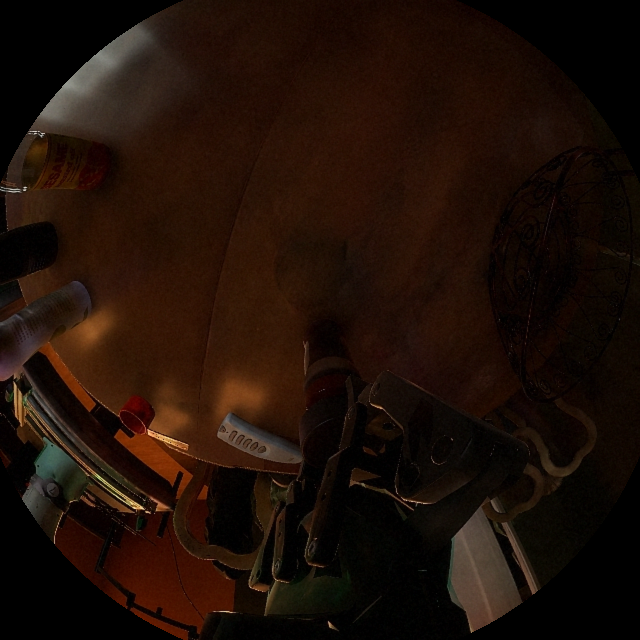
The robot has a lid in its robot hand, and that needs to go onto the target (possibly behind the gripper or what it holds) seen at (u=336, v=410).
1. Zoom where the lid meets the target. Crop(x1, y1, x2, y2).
crop(290, 380, 400, 490)
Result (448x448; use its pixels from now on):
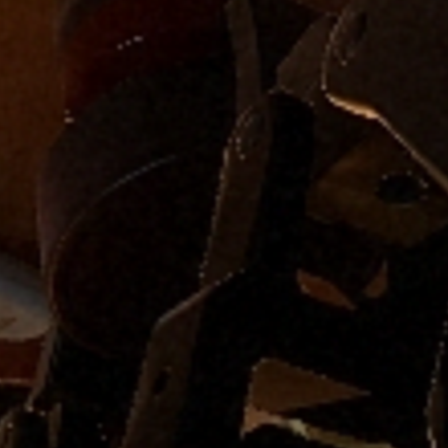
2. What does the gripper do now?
Tilt the lid's back end 5.3° left and 3.7° away from the camera, pivoting on its leading end. Then slide it straight on.
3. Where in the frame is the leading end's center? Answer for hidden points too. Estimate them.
(200, 181)
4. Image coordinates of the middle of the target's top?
(190, 123)
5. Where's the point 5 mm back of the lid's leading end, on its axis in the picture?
(207, 204)
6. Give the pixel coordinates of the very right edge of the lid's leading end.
(357, 141)
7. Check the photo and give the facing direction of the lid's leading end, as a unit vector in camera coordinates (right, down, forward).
[-0.14, -0.32, 0.94]
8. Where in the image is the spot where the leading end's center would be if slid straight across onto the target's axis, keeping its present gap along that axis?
(200, 182)
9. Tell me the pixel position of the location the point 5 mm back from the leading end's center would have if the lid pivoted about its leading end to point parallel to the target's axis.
(204, 206)
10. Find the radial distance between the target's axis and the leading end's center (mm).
0.2 mm
